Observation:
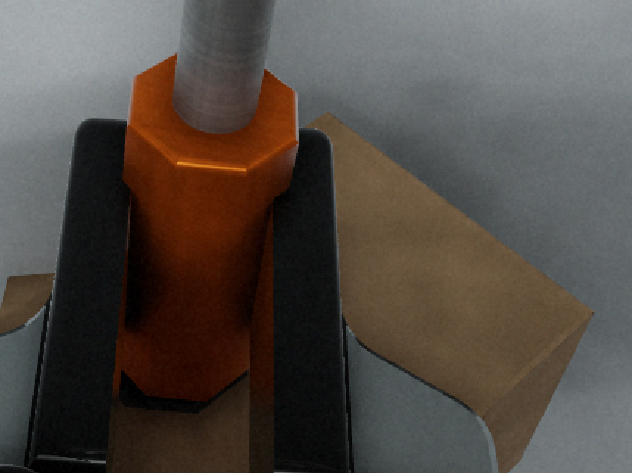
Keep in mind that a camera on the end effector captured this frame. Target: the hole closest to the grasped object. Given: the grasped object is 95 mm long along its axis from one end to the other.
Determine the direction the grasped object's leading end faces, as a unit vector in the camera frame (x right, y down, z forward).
[-0.06, 0.74, 0.67]
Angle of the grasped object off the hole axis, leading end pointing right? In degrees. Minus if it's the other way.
-0.5
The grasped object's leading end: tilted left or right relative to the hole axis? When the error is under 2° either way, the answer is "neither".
neither
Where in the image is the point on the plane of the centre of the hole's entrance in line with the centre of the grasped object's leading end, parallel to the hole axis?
(177, 353)
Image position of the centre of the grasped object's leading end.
(179, 341)
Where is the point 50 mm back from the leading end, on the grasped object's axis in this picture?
(226, 23)
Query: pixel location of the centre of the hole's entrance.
(166, 337)
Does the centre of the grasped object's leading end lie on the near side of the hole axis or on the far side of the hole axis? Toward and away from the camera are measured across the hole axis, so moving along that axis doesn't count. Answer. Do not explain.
near side
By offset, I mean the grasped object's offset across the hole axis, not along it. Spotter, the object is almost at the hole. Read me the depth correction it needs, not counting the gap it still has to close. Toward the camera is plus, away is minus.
-1.9 mm
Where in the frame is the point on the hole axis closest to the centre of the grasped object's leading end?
(167, 326)
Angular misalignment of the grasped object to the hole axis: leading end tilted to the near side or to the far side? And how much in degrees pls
far side, 2.0°
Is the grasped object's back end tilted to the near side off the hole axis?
yes
